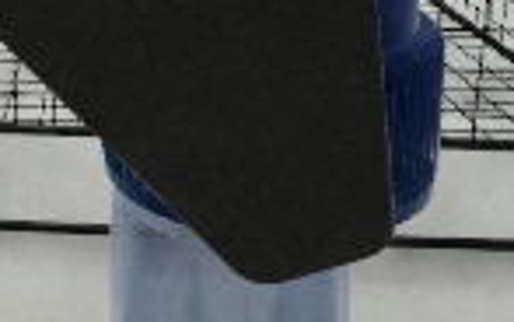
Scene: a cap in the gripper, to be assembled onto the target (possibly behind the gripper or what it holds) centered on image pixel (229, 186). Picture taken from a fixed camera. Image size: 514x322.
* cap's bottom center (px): (260, 165)
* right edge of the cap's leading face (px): (431, 177)
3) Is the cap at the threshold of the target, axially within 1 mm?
yes
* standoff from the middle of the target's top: 0.0009 m
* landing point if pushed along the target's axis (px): (259, 174)
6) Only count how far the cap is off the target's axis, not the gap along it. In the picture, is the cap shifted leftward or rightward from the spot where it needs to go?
It's shifted rightward.
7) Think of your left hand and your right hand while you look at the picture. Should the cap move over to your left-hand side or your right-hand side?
It should move over to the left-hand side.
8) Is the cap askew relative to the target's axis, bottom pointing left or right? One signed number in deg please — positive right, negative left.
1
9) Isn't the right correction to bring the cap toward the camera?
Yes
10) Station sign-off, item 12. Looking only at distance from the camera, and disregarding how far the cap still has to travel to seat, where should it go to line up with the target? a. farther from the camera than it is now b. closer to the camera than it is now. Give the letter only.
b
